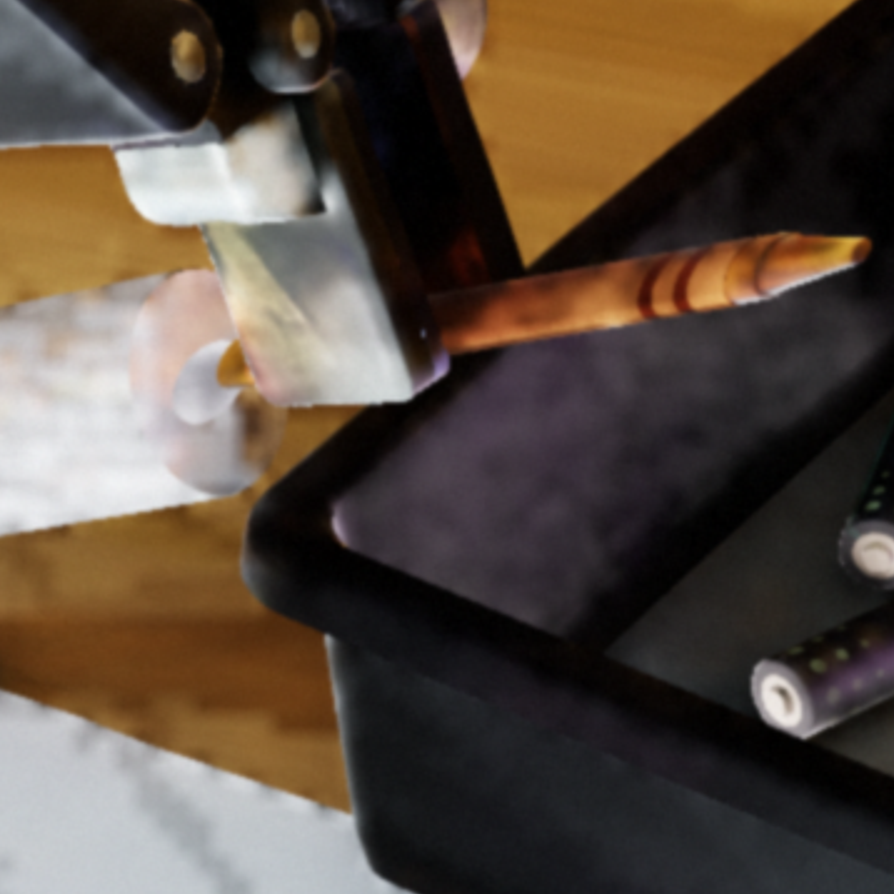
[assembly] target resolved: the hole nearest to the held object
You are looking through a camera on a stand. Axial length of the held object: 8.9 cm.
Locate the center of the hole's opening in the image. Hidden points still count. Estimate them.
[209, 382]

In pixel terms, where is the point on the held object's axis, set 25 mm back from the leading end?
[405, 331]

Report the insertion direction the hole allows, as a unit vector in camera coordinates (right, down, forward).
[-0.72, 0.13, 0.68]

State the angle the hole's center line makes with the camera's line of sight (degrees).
47

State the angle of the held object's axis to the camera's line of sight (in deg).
47

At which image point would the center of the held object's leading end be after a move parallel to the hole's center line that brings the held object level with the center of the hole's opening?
[230, 362]

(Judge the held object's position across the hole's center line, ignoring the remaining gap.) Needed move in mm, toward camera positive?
4 mm

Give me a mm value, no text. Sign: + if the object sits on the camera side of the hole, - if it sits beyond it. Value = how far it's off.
-4

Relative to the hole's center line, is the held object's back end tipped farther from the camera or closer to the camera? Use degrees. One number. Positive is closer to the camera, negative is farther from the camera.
0

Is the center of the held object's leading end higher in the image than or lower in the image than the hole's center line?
Higher

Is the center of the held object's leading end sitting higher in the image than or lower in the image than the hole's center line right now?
Higher

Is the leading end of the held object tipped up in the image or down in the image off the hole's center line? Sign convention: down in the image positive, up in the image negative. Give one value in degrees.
-1
